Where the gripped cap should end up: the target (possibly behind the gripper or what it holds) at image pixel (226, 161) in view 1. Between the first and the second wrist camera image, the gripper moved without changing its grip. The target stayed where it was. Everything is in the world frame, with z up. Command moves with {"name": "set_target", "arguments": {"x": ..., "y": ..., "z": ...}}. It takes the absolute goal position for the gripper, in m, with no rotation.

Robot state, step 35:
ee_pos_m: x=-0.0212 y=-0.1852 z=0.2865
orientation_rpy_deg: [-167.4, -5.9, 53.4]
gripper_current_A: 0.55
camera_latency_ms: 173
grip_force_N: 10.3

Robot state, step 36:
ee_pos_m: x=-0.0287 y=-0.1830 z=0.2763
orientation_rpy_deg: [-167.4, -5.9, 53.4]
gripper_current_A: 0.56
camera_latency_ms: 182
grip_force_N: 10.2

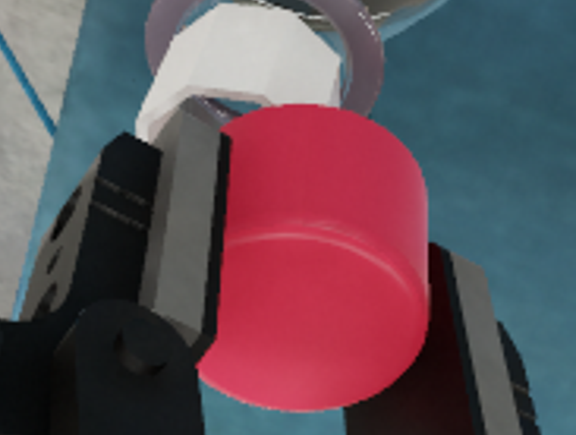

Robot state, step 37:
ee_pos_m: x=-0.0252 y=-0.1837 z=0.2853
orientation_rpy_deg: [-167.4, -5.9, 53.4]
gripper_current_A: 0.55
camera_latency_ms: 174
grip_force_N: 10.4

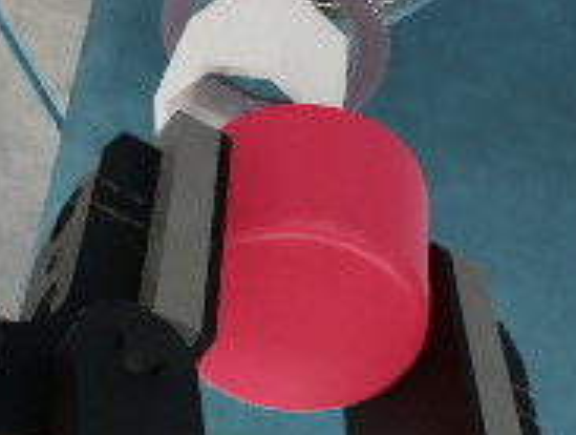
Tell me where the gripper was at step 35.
x=-0.0212 y=-0.1852 z=0.2865
